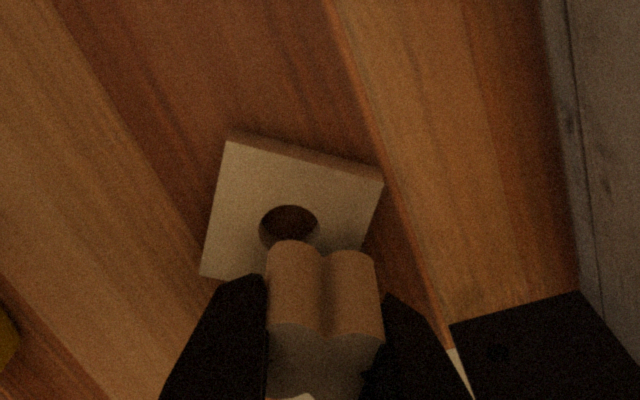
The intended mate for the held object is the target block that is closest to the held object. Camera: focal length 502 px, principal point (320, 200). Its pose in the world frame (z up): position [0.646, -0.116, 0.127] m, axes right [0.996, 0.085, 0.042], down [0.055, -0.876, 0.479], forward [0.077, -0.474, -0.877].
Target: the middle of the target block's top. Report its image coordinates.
(288, 231)
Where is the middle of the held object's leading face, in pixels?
(315, 282)
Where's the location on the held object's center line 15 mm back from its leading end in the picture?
(315, 327)
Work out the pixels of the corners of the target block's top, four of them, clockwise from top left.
(225, 140), (388, 180), (339, 306), (196, 279)
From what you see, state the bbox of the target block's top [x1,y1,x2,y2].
[196, 140, 388, 306]
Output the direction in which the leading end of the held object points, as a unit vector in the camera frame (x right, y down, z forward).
[-0.01, -0.55, 0.84]
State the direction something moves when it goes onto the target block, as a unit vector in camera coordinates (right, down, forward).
[-0.04, -0.48, 0.88]
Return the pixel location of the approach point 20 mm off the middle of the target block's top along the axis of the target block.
(286, 276)
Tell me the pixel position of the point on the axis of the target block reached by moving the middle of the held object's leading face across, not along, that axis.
(287, 265)
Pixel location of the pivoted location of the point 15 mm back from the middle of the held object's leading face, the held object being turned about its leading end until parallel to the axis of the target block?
(317, 323)
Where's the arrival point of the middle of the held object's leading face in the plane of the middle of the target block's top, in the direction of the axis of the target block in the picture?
(313, 248)
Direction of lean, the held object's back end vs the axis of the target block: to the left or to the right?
left
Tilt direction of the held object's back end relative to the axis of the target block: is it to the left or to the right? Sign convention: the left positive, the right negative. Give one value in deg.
2
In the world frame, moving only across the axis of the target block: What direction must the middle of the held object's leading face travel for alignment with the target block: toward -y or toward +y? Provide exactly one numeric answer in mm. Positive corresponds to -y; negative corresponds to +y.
-5
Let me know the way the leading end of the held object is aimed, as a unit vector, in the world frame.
[0.02, 0.08, -1.00]
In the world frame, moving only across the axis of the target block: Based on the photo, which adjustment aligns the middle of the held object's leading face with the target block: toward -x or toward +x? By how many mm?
-x, 7 mm
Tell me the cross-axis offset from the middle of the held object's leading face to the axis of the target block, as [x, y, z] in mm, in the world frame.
[-7.4, 5.0, 0.0]
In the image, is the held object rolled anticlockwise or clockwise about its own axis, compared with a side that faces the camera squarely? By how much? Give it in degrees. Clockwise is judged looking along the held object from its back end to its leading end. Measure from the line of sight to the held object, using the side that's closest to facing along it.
clockwise, 13 degrees
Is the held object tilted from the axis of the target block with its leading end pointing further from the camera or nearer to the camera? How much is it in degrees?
nearer, 5 degrees
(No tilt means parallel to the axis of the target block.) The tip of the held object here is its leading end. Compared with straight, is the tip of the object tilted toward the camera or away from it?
The tip is tilted 5° toward the camera.
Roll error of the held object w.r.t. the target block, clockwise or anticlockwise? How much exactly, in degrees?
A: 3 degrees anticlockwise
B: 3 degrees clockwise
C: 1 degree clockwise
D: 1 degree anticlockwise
A
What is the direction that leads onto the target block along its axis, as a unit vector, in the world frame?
[0.00, 0.00, -1.00]
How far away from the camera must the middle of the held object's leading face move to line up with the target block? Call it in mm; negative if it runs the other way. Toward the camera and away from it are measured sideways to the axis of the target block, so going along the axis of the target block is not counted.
-6
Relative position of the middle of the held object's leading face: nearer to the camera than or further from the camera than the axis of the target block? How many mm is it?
further, 6 mm
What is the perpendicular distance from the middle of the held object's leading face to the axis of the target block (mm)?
9 mm
